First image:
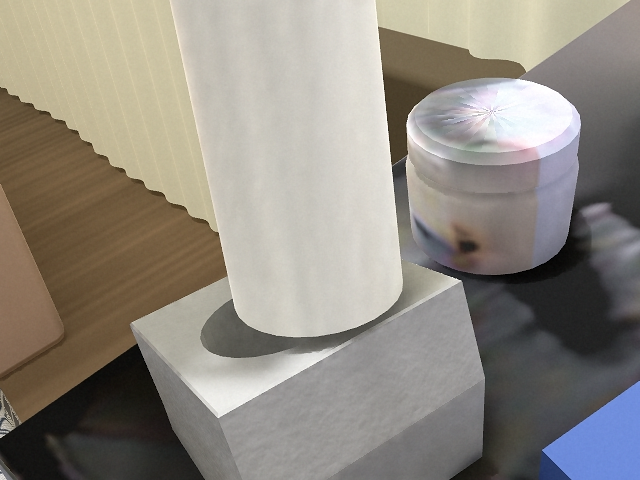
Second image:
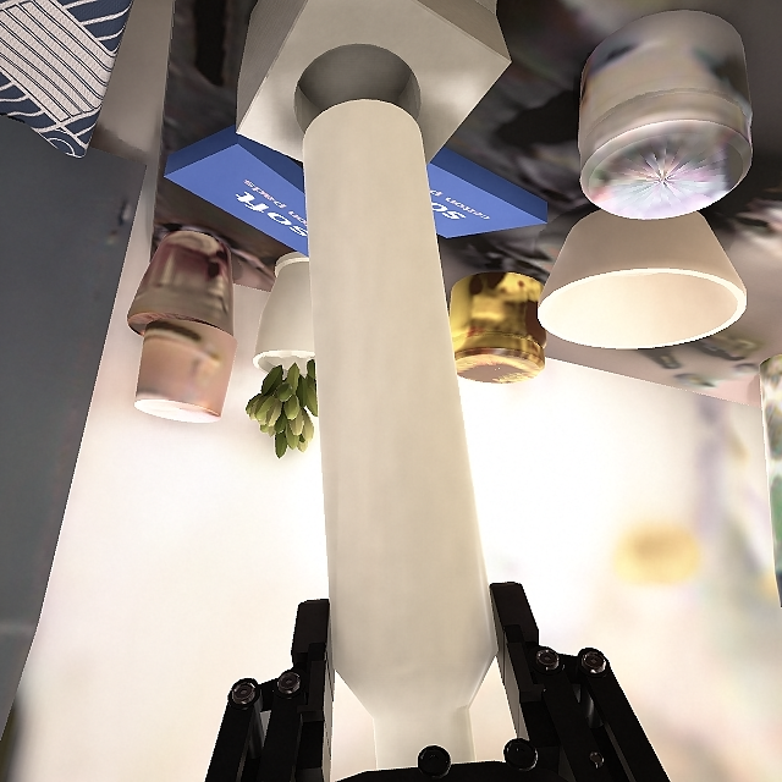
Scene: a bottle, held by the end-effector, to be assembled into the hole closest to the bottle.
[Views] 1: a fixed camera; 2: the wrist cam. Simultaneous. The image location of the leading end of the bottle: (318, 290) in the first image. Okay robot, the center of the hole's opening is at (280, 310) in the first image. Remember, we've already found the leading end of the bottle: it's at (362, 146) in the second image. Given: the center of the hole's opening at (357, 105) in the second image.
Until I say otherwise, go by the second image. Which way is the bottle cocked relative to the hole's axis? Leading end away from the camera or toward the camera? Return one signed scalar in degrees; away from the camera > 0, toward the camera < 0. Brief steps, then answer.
Leading end at (362, 146)
50 mm back along its center line: (375, 266)
If it were straight, that would be at (374, 250)
The difference has a component of 17.7 px away from the camera
At about 2.21 px/mm, that's 17.7 / 2.21 = 8.0 mm
Its rear end leans asin(8.0 / 50) = 9° that way, so its leading end points toward the camera
Answer: -9

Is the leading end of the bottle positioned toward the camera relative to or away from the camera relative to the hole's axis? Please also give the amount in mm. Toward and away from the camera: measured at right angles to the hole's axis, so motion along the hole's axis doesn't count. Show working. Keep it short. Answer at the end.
The second image: leading end at (362, 146), hole at (357, 105)
The first image: leading end at (318, 290), hole at (280, 310)
Let g be the gap along the axis, d the offset away from the second image's camera, and s the offset to the right in the second image
s ≈ -0.1 mm
In the second image it looks 13.4 mm out along the axis: 0.57 g + 0.82 d = 13.4
In the first image it looks 1.8 mm out along the axis: 0.91 g - 0.23 d + 0.35 s = 1.8
Solving: g = 5.2 mm, d = 12.7 mm
Answer: 12.7 mm away

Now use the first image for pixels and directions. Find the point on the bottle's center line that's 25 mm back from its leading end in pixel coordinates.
(303, 197)

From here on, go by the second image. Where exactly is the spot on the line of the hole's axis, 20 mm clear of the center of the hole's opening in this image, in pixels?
(362, 143)

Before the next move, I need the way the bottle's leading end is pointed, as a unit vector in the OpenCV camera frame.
[-0.10, -0.92, 0.39]

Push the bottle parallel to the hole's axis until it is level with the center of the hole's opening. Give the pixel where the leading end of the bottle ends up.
(361, 137)

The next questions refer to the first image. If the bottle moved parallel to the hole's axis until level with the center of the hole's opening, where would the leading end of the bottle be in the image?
(323, 308)
